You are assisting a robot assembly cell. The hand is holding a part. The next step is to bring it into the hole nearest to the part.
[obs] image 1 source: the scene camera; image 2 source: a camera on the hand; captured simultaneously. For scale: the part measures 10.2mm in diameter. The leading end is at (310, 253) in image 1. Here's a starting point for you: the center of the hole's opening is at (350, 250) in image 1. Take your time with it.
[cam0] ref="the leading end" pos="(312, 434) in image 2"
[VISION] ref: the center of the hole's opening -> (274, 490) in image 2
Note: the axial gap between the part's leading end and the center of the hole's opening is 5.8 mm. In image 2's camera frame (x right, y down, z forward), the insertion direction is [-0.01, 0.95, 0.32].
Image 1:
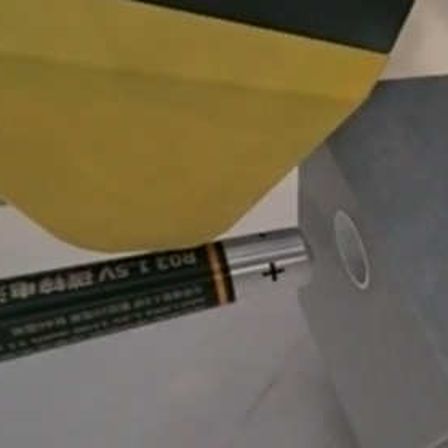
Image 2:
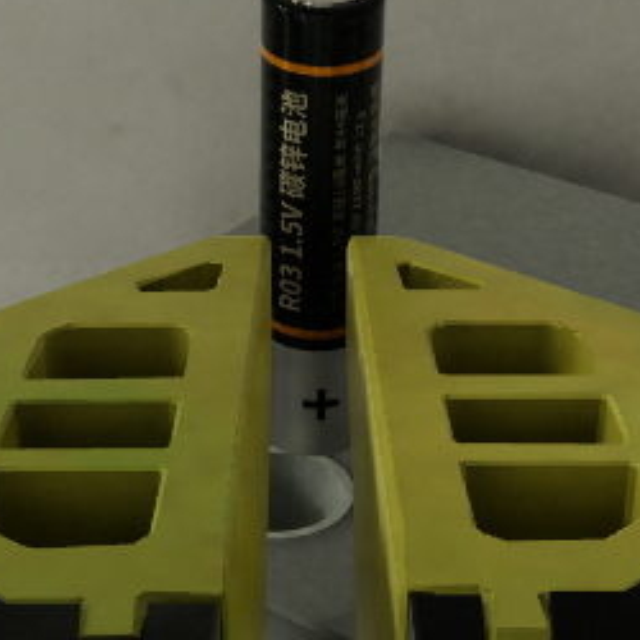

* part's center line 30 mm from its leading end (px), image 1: (75, 304)
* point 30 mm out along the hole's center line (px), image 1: (136, 316)
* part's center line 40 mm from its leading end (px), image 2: (322, 34)
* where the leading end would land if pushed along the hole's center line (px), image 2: (311, 490)
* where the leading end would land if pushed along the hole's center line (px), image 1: (343, 243)

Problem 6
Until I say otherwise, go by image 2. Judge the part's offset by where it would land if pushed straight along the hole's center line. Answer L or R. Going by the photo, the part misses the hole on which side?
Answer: R

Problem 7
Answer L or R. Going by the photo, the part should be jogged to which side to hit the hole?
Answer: L

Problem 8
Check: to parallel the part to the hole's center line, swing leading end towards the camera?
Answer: yes

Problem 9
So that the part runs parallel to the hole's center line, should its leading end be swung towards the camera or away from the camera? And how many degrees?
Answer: towards, 5°

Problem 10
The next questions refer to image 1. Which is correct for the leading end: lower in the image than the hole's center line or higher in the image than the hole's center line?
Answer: higher

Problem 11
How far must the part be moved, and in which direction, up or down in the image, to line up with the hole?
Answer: 1.5 mm down
